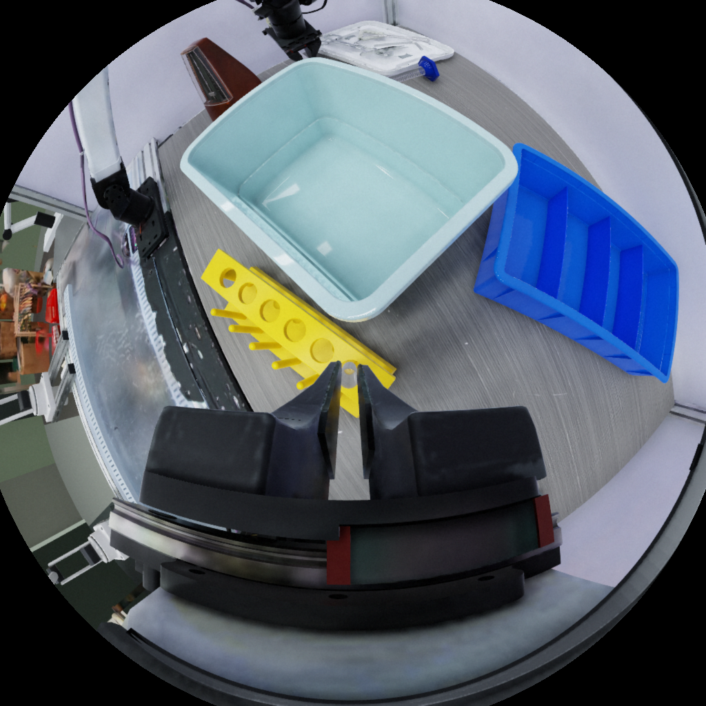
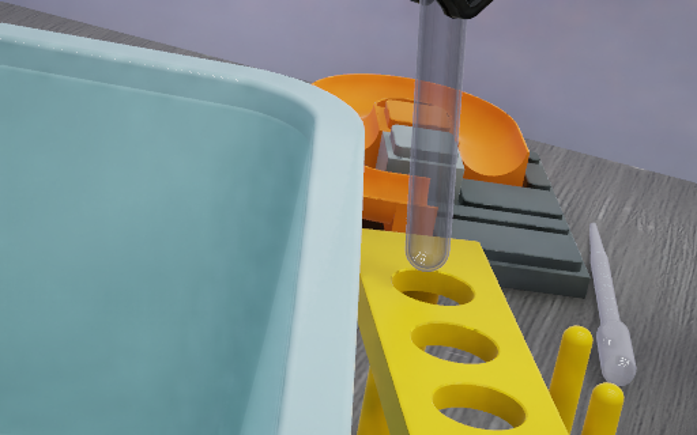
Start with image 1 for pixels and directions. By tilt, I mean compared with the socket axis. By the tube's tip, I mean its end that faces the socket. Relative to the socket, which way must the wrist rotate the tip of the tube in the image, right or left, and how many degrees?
Right, 8 degrees
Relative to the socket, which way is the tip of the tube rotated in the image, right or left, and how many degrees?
Left, 8 degrees
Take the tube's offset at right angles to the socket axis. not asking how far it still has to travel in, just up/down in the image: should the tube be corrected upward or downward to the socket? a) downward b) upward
a
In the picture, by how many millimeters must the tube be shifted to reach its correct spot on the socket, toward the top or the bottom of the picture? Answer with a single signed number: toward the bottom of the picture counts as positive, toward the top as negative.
+4.3 mm
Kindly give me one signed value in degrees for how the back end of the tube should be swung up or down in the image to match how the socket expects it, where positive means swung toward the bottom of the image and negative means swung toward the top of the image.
+2°
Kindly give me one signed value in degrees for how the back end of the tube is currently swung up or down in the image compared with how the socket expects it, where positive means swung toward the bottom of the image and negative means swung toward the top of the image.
-2°
